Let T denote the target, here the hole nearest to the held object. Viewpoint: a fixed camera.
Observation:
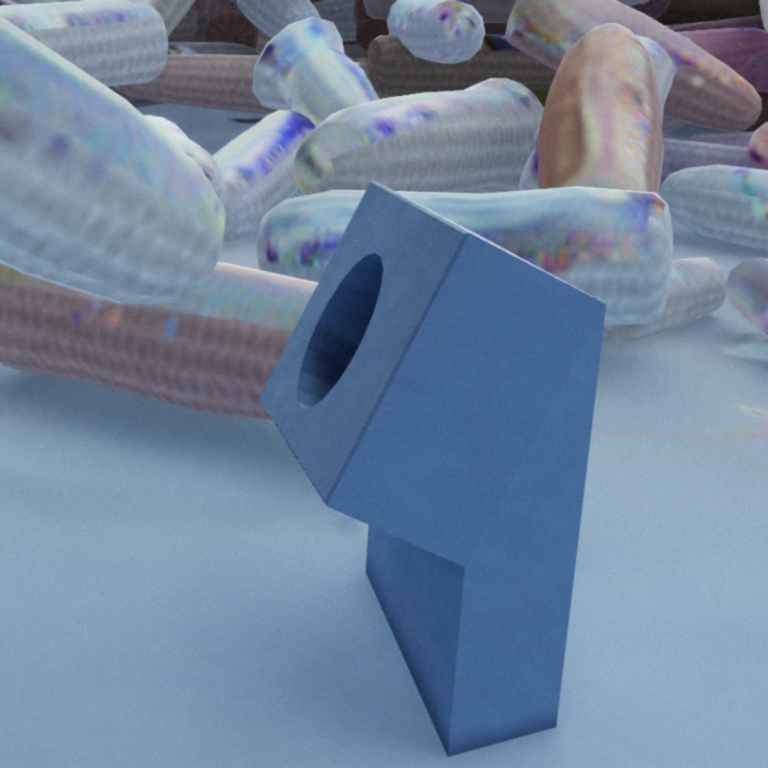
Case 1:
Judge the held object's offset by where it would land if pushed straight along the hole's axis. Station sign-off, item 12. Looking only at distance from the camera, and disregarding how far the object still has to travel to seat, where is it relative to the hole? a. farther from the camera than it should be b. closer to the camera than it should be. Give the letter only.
a
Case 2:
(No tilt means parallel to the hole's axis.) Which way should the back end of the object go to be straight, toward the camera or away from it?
Away from the camera, by 9°.
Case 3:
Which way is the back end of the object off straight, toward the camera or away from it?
Toward the camera, by 9°.
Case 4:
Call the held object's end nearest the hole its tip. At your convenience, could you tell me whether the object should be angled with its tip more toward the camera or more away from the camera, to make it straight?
Toward
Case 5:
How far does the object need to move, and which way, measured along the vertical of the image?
1.0 mm toward the bottom
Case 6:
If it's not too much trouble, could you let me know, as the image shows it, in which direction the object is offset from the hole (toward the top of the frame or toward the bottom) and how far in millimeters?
Toward the top of the frame, 1.0 mm
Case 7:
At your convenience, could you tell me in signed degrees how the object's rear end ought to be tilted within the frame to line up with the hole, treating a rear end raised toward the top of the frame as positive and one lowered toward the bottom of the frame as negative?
-4°
